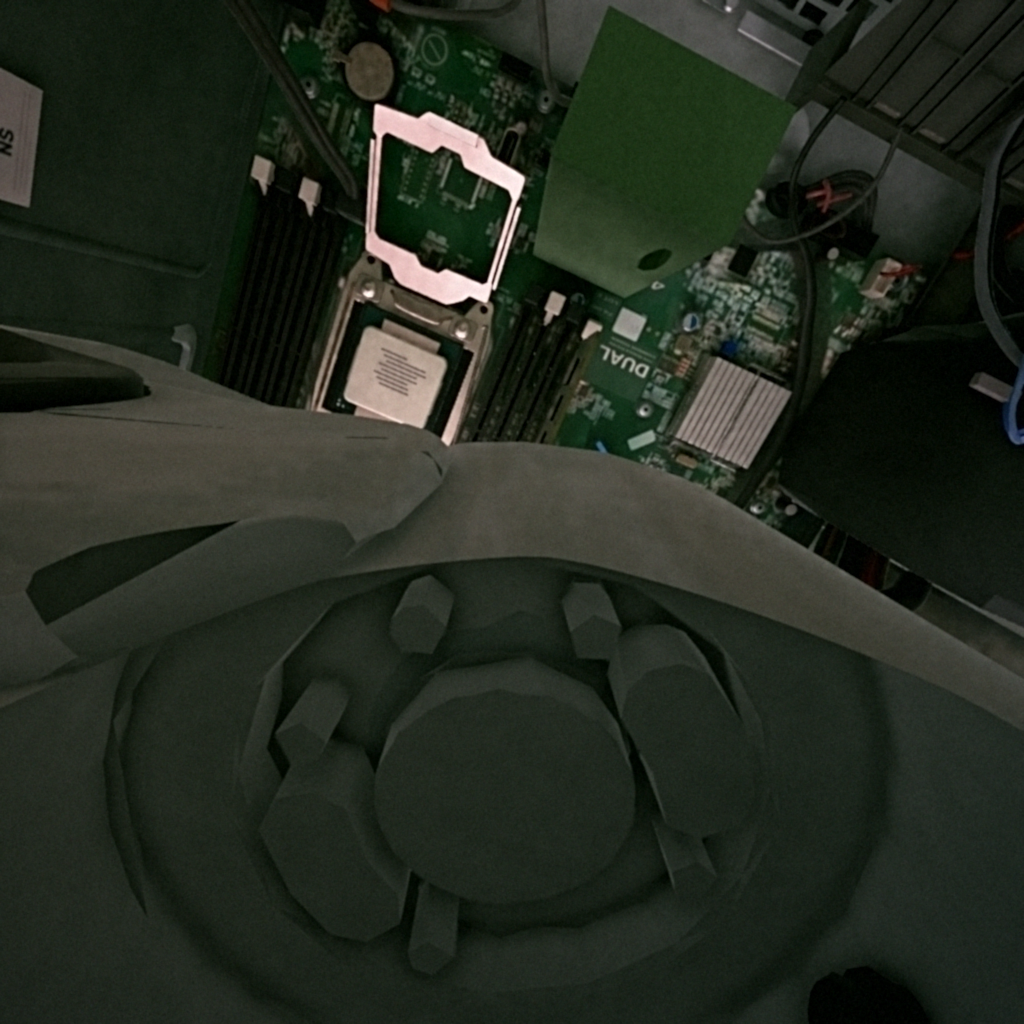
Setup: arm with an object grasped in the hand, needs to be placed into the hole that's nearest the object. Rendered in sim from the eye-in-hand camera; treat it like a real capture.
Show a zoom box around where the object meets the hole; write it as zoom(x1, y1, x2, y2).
zoom(420, 100, 800, 480)
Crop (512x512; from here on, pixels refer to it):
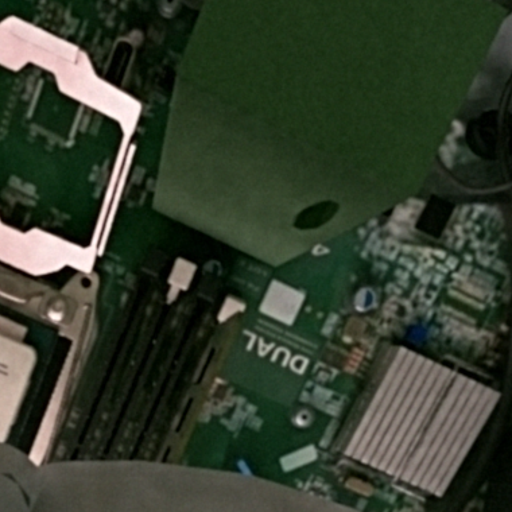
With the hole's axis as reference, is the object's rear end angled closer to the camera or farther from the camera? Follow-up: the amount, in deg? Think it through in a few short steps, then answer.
If it were straight, the object would be seen about 85° from end-on
It's seen about 80° from end-on
Its rear end leans 85 - 80 = 5° closer to the camera, so its leading end points farther from the camera
Answer: closer, 5 deg
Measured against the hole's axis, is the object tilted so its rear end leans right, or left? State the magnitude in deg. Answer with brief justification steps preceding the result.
Leading end at (230, 317)
30 mm back along its center line: (180, 430)
If it were straight, that would be at (180, 430)
The difference has a component of 0.5 px right
At about 3.89 px/mm, that's 0.5 / 3.89 = 0.1 mm
Its rear end leans asin(0.1 / 30) = 0° that way
Answer: 0 deg
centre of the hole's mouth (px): (314, 216)
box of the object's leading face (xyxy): [218, 309, 244, 325]
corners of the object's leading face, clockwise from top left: (218, 323), (240, 309), (244, 311), (222, 325)
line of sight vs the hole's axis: 77 deg
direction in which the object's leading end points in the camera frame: [0.40, -0.90, -0.18]
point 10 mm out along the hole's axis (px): (294, 258)
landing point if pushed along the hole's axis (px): (283, 201)
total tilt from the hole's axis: 6 deg
